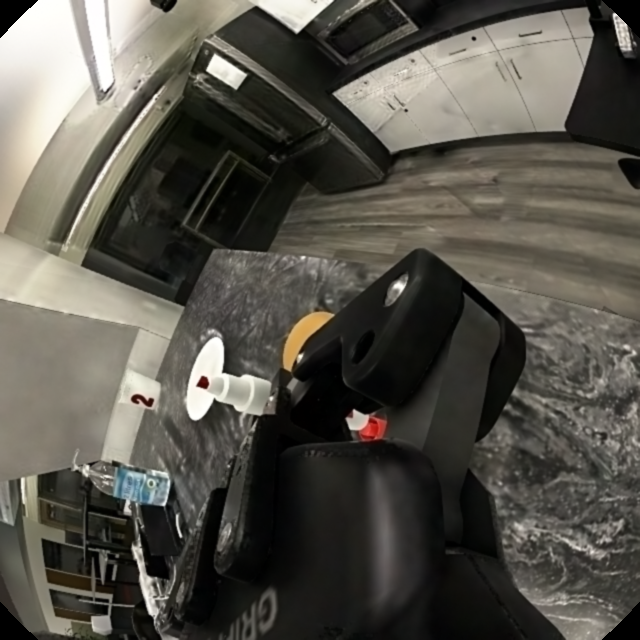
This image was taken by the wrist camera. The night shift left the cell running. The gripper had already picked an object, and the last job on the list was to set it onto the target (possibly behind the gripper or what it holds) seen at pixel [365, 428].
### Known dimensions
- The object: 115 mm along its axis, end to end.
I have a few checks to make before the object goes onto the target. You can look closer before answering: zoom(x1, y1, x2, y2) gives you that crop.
zoom(310, 380, 410, 480)
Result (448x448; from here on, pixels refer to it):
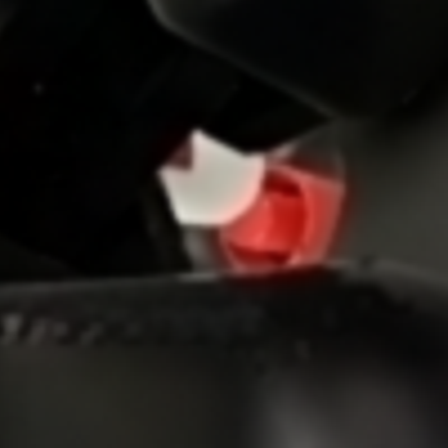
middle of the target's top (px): (246, 217)
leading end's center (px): (217, 169)
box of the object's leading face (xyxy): [170, 113, 265, 225]
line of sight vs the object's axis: 33°
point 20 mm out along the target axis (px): (163, 201)
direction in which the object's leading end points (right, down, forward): [0.64, 0.35, 0.68]
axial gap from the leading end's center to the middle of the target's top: 14.1 mm
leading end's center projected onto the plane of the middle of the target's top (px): (273, 181)
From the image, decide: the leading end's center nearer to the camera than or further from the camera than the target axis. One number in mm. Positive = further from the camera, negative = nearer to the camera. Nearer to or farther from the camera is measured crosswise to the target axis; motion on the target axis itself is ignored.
-3.7
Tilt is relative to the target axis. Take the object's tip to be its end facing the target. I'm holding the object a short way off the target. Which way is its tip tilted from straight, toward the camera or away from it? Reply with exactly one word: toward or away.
away
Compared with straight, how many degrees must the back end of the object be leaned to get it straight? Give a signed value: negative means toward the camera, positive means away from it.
+6°
